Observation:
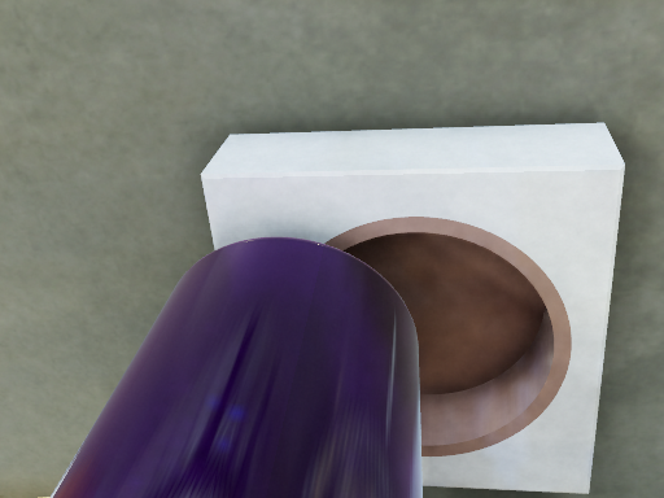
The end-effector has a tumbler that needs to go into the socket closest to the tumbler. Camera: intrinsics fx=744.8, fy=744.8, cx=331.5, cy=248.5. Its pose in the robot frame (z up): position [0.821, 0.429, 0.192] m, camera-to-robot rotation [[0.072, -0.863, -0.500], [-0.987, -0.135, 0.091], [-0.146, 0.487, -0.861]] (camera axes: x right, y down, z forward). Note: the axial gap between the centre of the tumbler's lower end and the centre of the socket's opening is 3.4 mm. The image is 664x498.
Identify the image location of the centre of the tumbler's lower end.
[292, 336]
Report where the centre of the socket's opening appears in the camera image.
[418, 347]
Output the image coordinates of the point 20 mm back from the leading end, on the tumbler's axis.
[279, 389]
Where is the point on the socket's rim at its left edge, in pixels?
[291, 321]
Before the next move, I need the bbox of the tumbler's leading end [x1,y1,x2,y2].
[174, 233, 415, 421]
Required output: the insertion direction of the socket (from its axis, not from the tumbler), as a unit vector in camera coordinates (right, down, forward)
[0.15, -0.49, 0.86]
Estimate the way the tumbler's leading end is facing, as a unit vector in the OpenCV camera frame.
[0.12, -0.56, 0.82]
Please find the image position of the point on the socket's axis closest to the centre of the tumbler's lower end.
[418, 355]
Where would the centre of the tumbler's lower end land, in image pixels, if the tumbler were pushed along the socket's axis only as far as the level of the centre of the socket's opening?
[294, 329]
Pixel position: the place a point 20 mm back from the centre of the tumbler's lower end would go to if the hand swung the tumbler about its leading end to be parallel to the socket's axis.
[277, 383]
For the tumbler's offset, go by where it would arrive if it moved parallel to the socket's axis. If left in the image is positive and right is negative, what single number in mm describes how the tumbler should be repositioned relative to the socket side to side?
-34.0 mm
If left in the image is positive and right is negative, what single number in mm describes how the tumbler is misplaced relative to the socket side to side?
+34.0 mm
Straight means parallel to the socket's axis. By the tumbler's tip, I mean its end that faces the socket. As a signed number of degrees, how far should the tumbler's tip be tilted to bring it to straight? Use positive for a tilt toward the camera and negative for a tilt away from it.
-4°
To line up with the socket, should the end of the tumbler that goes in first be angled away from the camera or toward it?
away
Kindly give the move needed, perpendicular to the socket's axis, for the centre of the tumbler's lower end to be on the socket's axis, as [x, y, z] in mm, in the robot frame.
[-0.2, -34.0, 0.0]
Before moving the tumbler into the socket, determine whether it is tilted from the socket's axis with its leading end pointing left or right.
left
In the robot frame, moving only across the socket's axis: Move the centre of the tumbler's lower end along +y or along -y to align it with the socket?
-y
